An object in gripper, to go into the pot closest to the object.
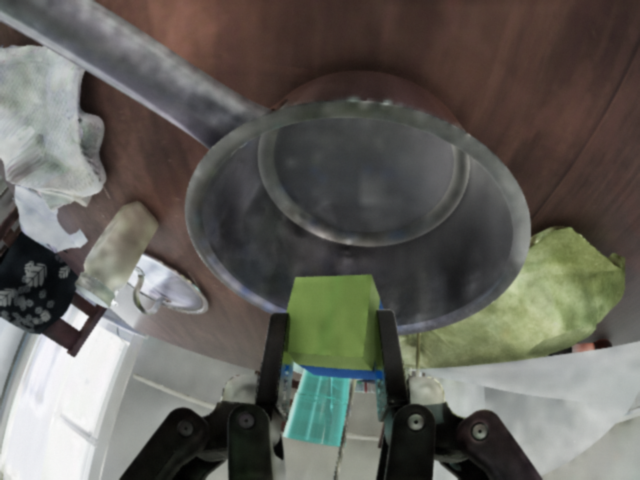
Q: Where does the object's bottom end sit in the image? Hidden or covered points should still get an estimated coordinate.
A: (345, 299)

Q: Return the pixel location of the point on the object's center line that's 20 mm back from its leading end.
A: (338, 341)

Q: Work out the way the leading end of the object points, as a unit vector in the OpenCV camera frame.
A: [0.18, -0.77, 0.61]

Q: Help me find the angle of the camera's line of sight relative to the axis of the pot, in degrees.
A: 57°

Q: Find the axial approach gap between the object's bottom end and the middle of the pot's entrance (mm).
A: 9 mm

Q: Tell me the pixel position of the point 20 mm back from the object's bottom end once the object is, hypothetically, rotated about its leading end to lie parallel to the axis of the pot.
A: (339, 341)

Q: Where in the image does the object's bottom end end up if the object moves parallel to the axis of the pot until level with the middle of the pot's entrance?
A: (347, 283)

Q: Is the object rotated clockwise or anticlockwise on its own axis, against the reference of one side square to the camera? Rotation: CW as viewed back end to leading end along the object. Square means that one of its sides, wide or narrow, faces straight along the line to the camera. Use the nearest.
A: anticlockwise

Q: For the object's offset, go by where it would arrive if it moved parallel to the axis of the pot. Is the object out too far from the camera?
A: Yes

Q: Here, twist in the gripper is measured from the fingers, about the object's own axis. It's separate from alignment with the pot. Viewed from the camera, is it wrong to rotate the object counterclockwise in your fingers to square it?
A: Yes

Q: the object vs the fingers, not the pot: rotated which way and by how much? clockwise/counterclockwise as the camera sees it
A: counterclockwise, 16°

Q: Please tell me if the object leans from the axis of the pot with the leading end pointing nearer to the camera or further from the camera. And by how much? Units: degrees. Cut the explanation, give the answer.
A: nearer, 1°

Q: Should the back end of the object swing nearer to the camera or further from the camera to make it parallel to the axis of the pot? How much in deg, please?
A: nearer, 1°
